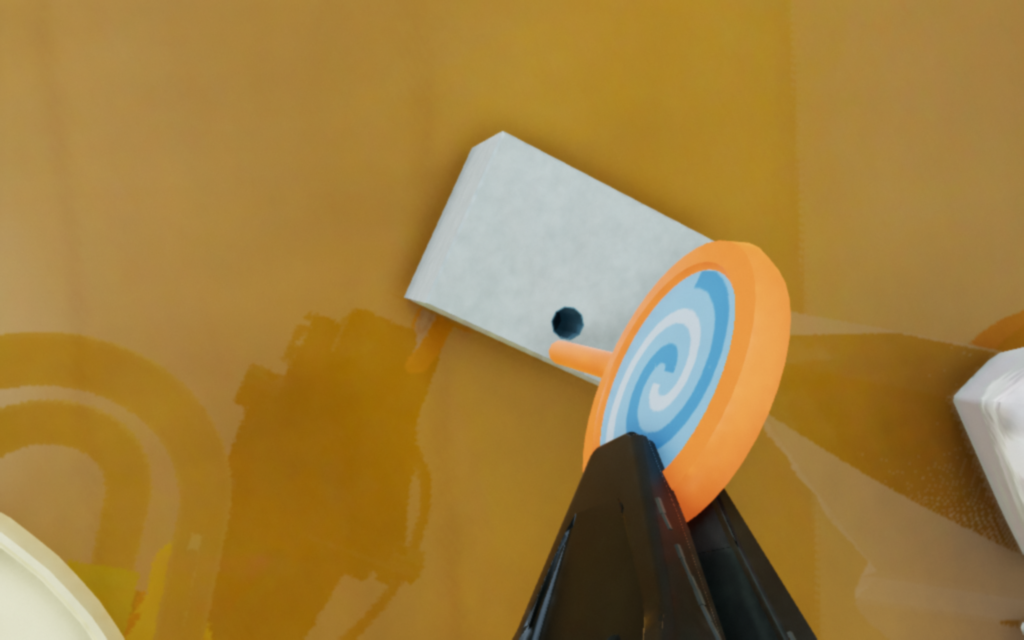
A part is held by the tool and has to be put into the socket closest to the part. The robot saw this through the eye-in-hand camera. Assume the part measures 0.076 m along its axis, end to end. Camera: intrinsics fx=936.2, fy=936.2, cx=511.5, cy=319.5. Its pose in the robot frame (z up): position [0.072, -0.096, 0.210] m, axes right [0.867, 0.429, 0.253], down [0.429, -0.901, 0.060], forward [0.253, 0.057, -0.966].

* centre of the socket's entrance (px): [567, 323]
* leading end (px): [558, 351]
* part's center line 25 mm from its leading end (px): [602, 363]
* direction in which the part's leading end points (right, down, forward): [-0.25, -0.05, 0.97]
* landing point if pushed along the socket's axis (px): [543, 347]
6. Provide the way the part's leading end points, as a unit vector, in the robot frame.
[0.01, -0.01, -1.00]
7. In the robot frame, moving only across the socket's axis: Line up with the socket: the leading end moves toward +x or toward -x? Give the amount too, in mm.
+x, 2 mm
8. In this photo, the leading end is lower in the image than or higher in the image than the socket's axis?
lower
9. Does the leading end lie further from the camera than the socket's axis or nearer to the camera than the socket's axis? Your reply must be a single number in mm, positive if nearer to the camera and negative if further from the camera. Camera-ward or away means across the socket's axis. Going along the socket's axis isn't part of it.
+4
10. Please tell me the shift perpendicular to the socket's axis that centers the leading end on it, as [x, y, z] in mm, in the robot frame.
[2.4, 6.5, 0.0]
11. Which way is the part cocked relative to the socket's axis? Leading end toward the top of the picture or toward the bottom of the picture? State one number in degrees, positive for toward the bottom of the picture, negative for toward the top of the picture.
+1
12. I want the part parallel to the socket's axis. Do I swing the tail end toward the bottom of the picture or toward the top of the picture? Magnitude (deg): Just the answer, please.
down, 1 deg
